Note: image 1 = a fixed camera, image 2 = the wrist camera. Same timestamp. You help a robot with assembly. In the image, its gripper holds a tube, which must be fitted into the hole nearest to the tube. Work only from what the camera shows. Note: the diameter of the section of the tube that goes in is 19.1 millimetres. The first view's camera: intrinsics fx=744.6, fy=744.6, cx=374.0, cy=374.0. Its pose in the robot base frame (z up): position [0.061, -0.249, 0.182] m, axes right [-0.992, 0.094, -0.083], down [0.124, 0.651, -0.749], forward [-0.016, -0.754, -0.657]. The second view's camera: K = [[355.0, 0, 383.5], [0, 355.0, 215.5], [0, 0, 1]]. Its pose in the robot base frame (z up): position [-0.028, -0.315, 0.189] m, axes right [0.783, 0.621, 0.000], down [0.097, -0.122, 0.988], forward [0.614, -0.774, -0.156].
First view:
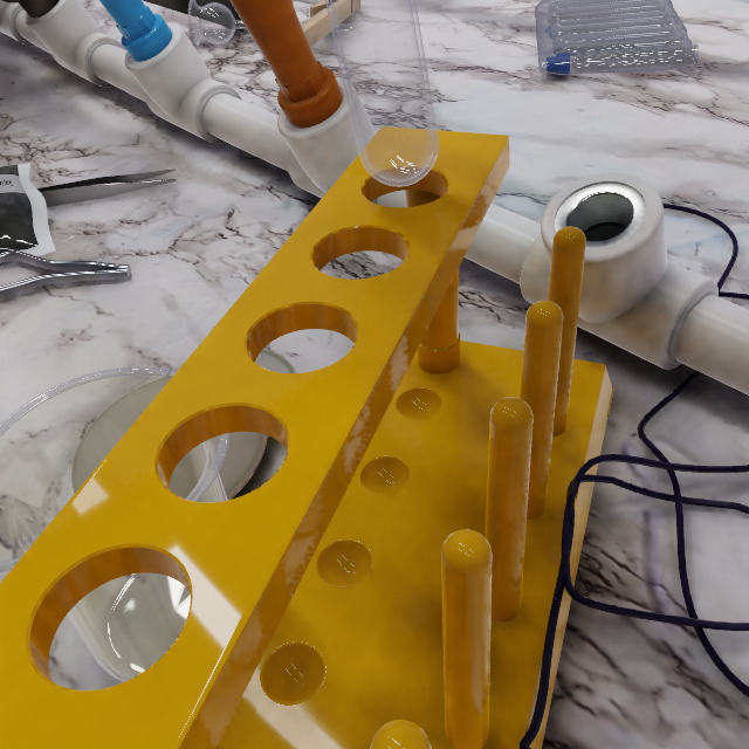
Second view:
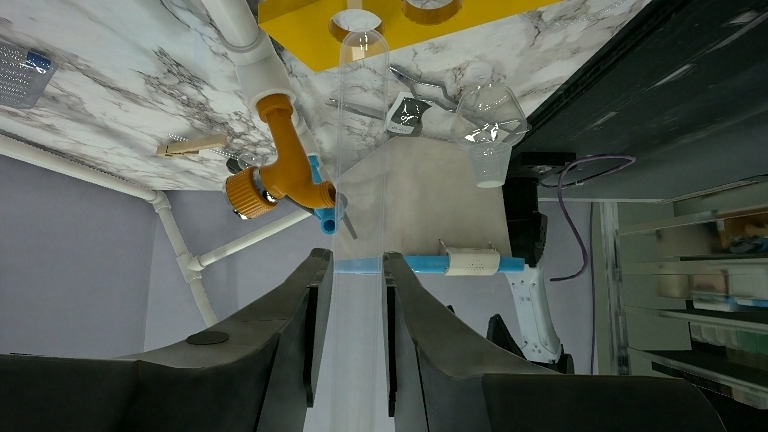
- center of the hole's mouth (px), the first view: (405, 185)
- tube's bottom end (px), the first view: (406, 184)
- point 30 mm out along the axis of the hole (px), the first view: (398, 66)
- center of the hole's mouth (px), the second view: (356, 29)
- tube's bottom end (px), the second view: (365, 29)
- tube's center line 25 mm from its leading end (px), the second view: (363, 95)
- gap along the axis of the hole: 3 mm
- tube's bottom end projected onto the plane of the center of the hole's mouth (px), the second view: (365, 21)
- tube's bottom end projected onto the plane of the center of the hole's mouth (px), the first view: (406, 196)
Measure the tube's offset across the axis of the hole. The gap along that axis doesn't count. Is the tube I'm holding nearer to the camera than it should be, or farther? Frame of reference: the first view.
It's nearer than it should be.
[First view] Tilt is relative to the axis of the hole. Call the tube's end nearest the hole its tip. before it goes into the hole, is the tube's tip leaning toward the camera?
yes
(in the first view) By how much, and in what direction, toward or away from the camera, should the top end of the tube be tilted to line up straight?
11° toward the camera
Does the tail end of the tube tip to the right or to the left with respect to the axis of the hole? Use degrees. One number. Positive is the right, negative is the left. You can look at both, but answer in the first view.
-7
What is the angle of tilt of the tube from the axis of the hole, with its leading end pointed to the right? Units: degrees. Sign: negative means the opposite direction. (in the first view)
7
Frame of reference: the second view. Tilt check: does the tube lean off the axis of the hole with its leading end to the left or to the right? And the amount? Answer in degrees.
1° right
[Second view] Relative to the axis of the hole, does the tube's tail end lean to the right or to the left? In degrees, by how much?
1° left
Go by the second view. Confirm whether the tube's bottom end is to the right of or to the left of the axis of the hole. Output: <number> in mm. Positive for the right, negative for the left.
4
